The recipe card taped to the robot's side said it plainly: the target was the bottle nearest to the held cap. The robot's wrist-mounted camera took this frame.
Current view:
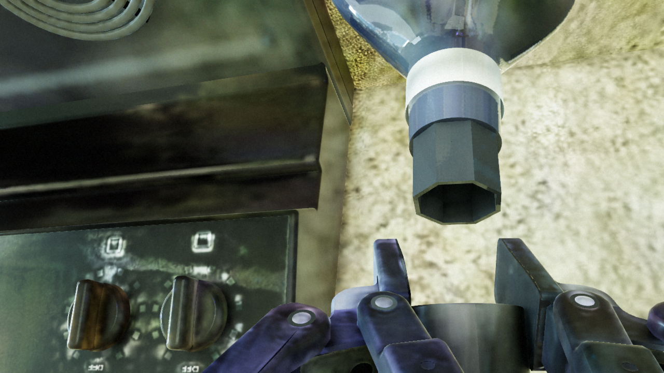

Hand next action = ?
Tilt the held cap's back end 15 deg to the near side, pivoting on its leading end. Shift the held cap 3 mm to the near side. Then guide it straight on.

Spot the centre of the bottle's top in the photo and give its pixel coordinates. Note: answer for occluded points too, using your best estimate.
(456, 204)

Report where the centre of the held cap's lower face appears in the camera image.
(461, 308)

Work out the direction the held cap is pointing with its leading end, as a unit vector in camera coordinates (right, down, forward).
[0.01, -0.95, 0.31]

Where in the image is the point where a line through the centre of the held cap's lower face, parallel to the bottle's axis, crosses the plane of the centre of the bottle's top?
(457, 209)

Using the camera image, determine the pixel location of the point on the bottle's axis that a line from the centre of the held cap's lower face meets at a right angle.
(460, 304)
